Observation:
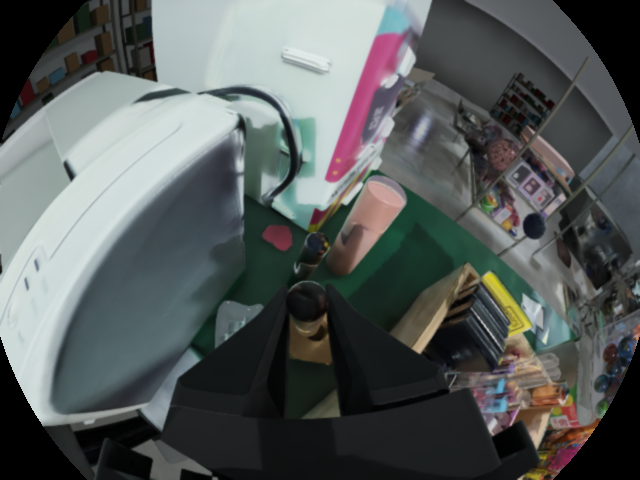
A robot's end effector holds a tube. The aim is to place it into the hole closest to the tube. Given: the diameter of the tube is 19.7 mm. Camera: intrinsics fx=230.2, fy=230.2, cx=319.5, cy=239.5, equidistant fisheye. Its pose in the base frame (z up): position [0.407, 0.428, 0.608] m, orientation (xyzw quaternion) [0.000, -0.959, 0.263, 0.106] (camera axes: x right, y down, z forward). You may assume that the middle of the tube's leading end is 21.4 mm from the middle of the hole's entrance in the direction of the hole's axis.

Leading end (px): [307, 325]
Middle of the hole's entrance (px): [316, 329]
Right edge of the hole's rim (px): [328, 329]
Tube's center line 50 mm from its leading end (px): [307, 316]
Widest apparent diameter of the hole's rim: 25 px
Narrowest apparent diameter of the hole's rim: 24 px
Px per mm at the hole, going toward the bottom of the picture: 1.0
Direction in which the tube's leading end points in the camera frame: [-0.05, 0.47, 0.88]
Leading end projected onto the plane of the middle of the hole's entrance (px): [304, 329]
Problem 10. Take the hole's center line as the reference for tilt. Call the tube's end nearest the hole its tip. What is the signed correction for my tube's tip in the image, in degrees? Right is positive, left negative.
-9°
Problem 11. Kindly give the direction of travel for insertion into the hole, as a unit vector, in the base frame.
[0.00, 0.00, -1.00]
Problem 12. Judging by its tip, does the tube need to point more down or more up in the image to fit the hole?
down
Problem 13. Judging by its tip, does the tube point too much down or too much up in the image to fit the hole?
up
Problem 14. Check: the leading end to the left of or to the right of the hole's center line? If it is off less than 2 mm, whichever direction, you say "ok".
Left
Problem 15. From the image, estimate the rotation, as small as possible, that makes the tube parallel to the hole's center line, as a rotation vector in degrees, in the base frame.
[3, -9, 0]
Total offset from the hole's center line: 11.8 mm
